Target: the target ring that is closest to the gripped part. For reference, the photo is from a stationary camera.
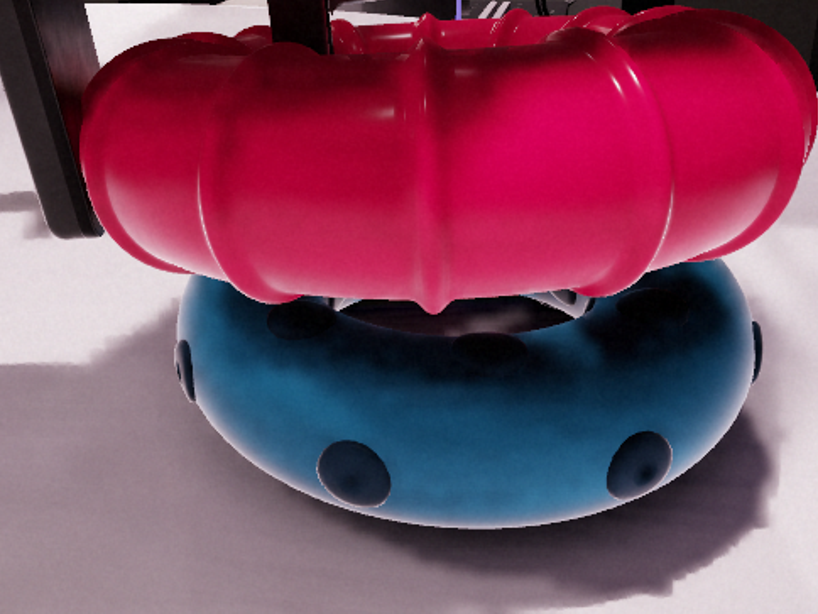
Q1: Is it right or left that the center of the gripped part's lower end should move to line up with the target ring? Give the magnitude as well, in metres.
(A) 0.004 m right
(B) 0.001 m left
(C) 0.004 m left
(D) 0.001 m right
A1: A

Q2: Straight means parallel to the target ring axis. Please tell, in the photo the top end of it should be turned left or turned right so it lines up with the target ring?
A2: right

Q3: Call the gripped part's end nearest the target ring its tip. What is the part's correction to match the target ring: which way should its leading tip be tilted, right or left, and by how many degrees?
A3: Left, 2 degrees

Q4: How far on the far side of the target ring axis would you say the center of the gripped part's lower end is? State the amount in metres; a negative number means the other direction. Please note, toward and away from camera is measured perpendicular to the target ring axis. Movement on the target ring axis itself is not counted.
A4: -0.020

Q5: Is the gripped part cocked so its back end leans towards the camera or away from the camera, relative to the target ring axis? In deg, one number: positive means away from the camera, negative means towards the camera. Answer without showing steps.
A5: 8

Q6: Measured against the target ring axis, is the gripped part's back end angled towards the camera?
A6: No

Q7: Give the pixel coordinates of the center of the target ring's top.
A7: [456, 234]

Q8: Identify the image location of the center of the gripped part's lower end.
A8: [432, 218]

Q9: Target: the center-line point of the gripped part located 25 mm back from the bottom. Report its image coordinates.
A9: [426, 39]

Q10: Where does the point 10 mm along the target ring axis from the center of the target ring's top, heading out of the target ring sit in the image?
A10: [457, 178]

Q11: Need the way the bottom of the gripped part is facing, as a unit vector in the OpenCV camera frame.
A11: [0.06, 0.97, 0.24]

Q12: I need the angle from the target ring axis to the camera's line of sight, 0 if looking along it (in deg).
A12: 66 deg

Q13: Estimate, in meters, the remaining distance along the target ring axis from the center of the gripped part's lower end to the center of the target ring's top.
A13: 0.011 m

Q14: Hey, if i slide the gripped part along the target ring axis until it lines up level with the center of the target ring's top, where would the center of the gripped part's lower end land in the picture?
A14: [432, 290]
